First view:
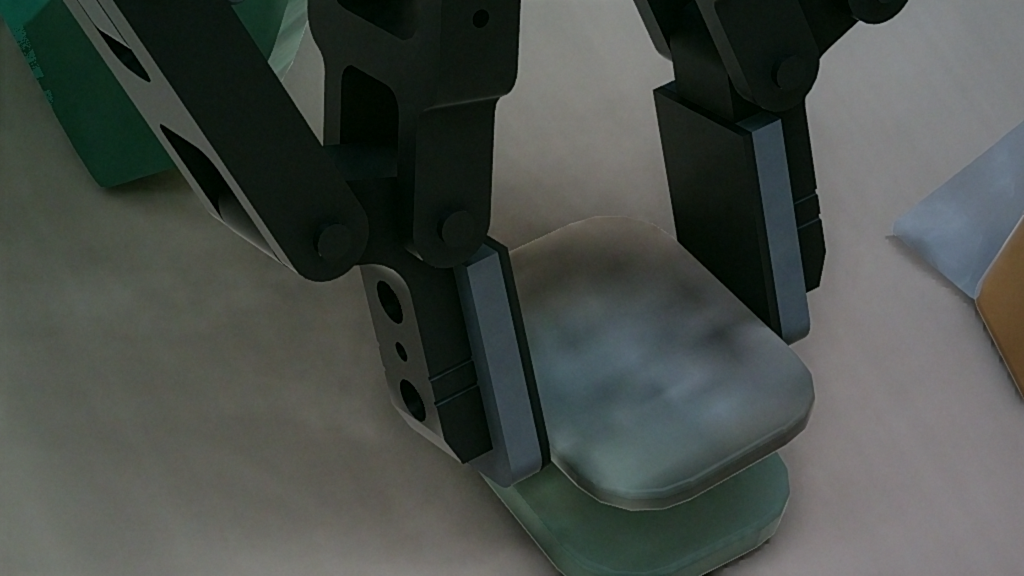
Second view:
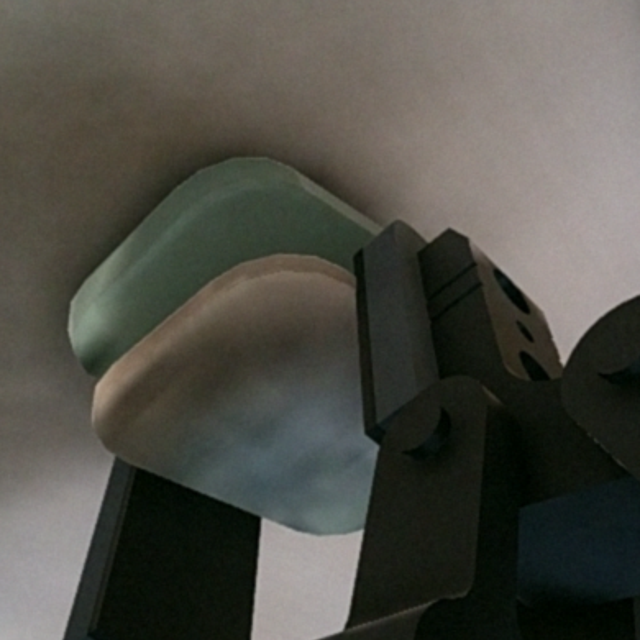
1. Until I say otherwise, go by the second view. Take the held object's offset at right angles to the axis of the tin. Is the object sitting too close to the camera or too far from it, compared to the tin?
Too far
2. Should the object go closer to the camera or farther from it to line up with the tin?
Closer
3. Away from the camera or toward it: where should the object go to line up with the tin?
Toward it
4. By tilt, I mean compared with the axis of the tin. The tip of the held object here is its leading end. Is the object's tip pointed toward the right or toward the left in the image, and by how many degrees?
Toward the right, 9°
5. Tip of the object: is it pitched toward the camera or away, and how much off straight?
Away, 5°
